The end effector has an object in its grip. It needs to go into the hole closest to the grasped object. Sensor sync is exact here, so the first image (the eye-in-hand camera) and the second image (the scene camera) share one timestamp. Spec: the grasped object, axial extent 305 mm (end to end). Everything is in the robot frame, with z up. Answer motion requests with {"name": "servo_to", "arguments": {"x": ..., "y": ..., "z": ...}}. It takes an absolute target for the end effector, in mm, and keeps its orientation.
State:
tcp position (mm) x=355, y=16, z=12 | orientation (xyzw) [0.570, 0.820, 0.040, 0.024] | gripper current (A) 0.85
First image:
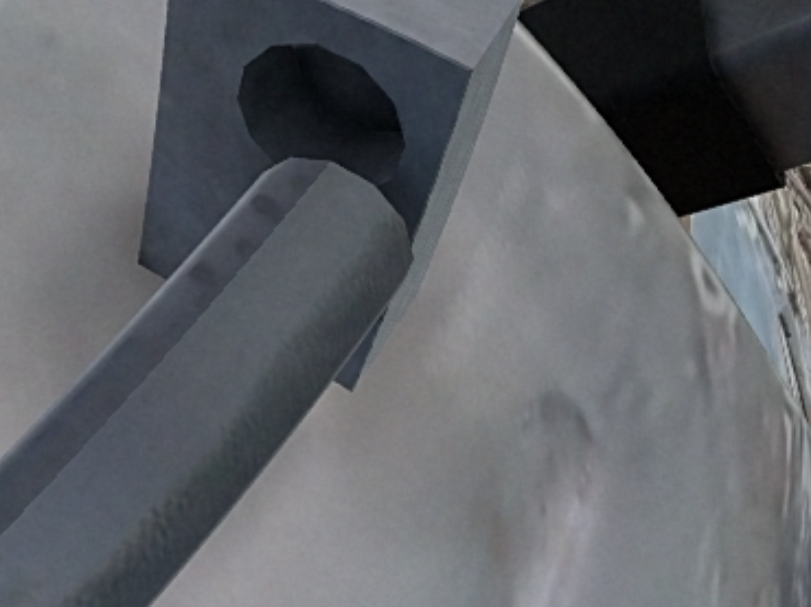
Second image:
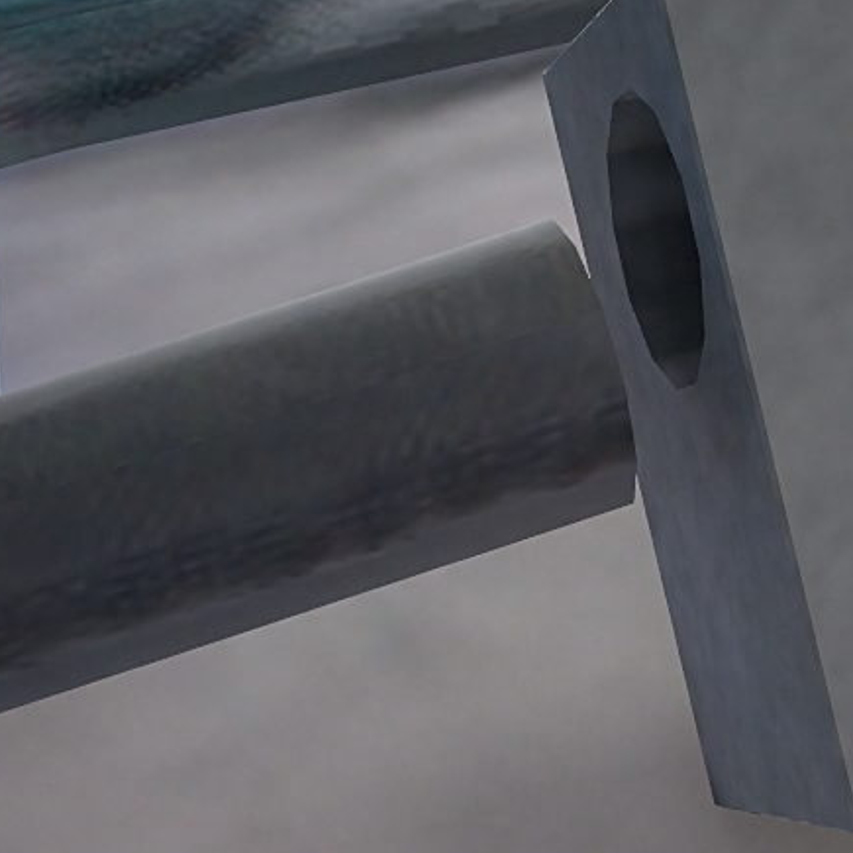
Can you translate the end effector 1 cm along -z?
{"name": "servo_to", "arguments": {"x": 355, "y": 16, "z": 2}}
